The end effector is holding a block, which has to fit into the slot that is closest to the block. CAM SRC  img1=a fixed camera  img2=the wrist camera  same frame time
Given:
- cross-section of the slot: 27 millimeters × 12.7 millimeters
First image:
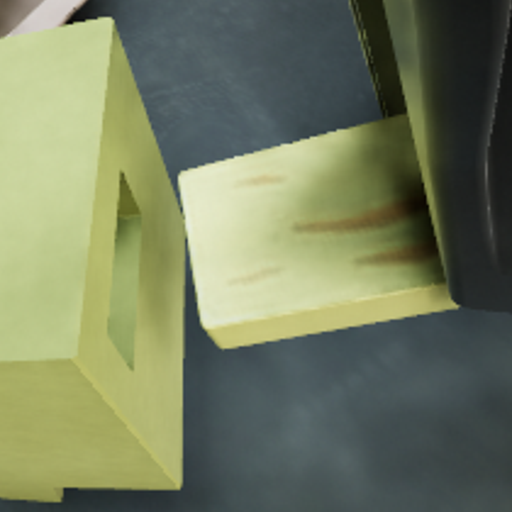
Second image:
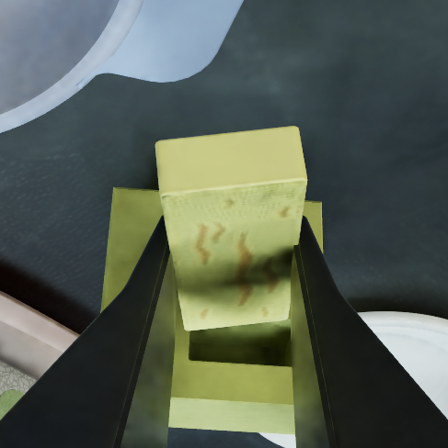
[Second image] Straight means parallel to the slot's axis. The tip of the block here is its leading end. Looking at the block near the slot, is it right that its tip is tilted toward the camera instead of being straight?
No

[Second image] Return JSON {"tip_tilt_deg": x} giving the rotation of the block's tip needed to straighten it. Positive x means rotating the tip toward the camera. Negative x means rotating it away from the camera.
{"tip_tilt_deg": 6}

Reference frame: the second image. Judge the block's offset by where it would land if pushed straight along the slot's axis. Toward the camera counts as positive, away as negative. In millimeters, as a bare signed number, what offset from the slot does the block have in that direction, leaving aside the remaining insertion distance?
-4.3

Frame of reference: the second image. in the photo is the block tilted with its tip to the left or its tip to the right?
right

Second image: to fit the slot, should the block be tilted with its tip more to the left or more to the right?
left

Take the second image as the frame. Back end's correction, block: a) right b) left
a

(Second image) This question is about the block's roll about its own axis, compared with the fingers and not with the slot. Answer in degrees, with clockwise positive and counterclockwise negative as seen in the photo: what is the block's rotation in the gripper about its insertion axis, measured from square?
-8°

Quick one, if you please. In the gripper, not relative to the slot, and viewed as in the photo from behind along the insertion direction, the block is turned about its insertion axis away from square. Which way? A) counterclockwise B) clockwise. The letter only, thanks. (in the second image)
A

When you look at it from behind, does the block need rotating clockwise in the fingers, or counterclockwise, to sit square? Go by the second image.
clockwise

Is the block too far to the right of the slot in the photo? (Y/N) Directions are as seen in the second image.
N

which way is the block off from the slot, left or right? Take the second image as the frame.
left

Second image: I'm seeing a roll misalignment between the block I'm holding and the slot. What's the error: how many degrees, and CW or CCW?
8° CCW

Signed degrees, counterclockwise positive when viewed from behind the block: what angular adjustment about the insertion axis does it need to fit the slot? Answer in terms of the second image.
-8
